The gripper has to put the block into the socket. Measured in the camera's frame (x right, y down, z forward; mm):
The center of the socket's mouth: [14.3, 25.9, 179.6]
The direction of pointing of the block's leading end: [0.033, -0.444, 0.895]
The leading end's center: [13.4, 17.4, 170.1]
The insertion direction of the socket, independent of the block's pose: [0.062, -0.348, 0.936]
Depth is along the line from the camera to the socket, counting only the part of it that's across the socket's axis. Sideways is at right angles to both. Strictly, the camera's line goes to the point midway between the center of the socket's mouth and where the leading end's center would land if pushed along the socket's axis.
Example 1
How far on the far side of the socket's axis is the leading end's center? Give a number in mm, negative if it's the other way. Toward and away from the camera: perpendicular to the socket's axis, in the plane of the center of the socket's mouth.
-11.4

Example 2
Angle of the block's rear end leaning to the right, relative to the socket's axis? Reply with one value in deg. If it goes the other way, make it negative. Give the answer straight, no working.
1

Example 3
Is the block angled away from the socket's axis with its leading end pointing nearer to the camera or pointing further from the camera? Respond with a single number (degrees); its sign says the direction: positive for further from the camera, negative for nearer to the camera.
-6
